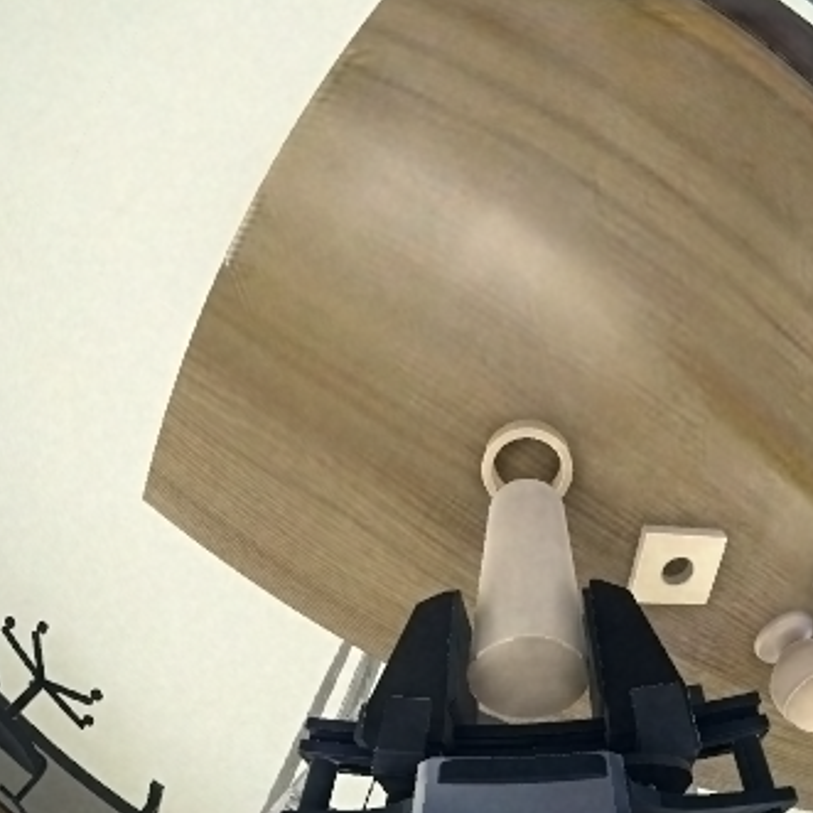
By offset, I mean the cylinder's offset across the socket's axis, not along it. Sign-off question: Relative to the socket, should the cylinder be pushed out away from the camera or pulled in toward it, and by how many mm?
In toward the camera, 4.0 mm
